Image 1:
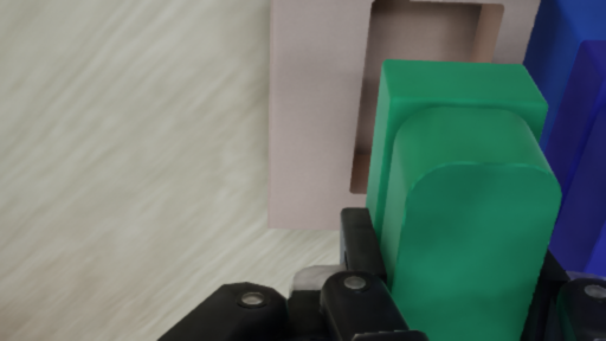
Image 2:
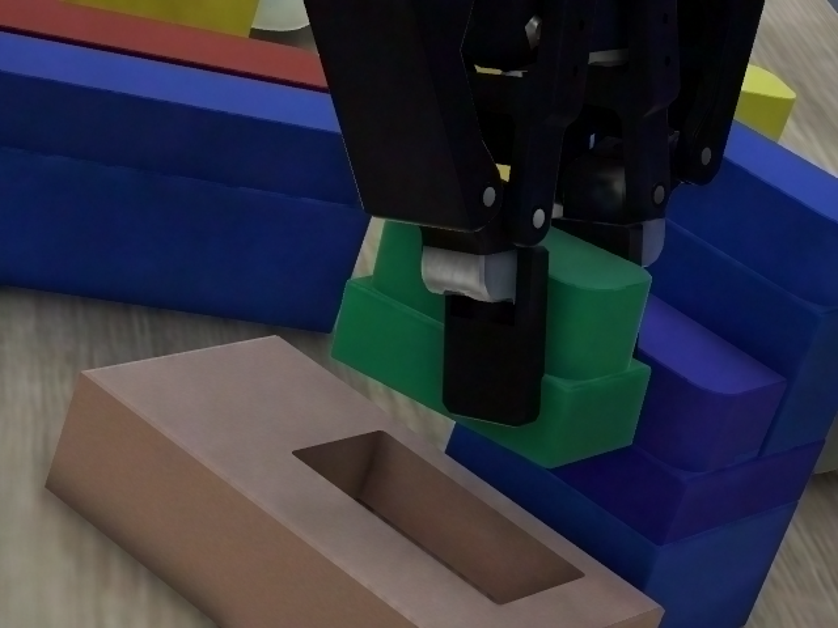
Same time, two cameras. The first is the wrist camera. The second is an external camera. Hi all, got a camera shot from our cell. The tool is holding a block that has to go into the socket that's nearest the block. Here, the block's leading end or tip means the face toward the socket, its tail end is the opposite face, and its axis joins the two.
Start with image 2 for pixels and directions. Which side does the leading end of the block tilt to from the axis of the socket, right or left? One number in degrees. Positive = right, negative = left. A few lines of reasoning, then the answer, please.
Leading end at (479, 400)
10 mm back along its center line: (489, 358)
If it were straight, that would be at (494, 360)
The difference has a component of 5.3 px left
At about 4.61 px/mm, that's 5.3 / 4.61 = 1.1 mm
Its tail end leans asin(1.1 / 10) = 6° that way, so its leading end points right
So: 6

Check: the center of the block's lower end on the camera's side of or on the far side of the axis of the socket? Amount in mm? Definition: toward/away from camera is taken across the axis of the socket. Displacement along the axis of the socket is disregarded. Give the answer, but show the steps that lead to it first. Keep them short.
Image 2: leading end at (479, 400), socket at (437, 513)
Image 1: leading end at (433, 180), socket at (419, 108)
Let g be the gap along the axis, d the offset away from image 2's camera, and s the offset to the right in image 2
s ≈ -0.3 mm
In image 2 it looks 26.3 mm out along the axis: 0.89 g + 0.45 d = 26.3
In image 1 it looks -0.4 mm across the axis (right is positive): 0.98 d + 0.22 s = -0.4
Solving: g = 29.7 mm, d = -0.3 mm
So: 0.3 mm to the camera's side

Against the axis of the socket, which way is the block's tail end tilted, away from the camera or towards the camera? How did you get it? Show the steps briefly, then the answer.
If it were straight, the block would be seen about 66° from end-on
It's seen about 69° from end-on
Its tail end leans 69 - 66 = 3° away from the camera, so its leading end points towards the camera
So: Away
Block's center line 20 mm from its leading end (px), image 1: (446, 231)
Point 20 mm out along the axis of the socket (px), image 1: (429, 155)
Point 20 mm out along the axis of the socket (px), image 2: (466, 437)
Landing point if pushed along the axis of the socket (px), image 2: (436, 513)
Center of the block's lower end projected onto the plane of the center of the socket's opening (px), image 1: (417, 108)
